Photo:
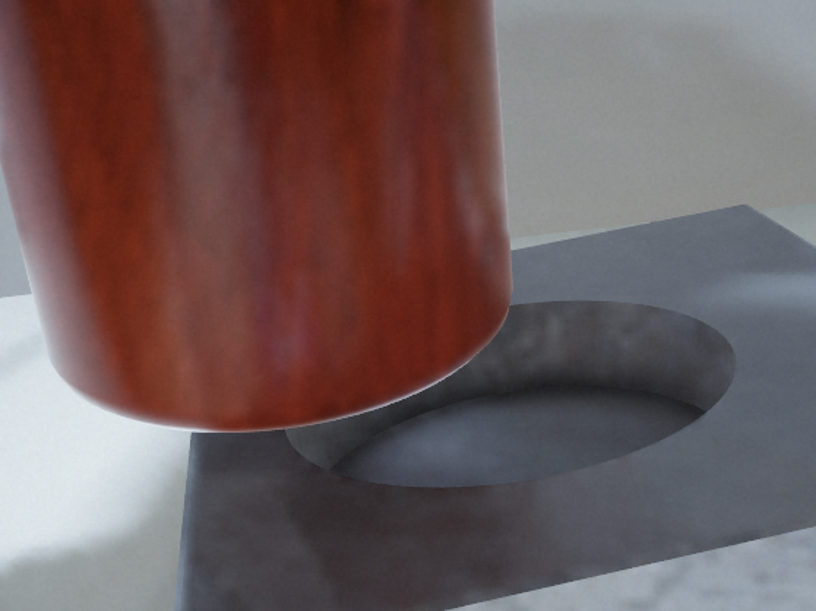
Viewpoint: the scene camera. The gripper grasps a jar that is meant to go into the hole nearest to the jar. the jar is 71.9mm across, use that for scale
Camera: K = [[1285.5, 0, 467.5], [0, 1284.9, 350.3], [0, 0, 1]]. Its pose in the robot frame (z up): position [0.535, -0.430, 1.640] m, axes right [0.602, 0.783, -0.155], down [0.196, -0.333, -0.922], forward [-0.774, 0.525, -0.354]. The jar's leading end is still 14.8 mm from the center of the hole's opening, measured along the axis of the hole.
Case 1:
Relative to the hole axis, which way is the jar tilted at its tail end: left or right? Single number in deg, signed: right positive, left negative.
4
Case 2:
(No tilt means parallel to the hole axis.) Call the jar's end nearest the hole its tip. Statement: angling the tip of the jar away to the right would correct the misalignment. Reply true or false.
true
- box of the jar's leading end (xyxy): [64, 245, 503, 439]
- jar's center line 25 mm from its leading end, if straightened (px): (253, 174)
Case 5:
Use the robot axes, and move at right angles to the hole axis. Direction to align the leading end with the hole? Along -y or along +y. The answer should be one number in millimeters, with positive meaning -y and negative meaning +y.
-27.2
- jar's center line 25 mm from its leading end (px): (263, 177)
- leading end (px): (286, 328)
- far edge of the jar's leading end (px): (287, 248)
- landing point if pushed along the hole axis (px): (305, 412)
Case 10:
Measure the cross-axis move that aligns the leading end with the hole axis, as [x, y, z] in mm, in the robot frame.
[18.9, 27.2, 0.0]
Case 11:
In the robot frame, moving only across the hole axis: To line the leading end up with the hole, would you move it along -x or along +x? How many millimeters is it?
18.9 mm +x
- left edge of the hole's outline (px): (284, 422)
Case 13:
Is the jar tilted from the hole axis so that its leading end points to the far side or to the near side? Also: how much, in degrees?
6° to the far side
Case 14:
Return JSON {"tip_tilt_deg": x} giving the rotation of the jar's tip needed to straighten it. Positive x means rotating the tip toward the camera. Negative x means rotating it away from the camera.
{"tip_tilt_deg": 6}
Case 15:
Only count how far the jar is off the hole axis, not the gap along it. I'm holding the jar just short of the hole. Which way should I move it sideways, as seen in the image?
Right.
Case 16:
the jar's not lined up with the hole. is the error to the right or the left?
to the left
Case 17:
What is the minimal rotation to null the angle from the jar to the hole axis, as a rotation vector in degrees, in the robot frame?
[0, -7, 0]
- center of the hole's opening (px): (507, 379)
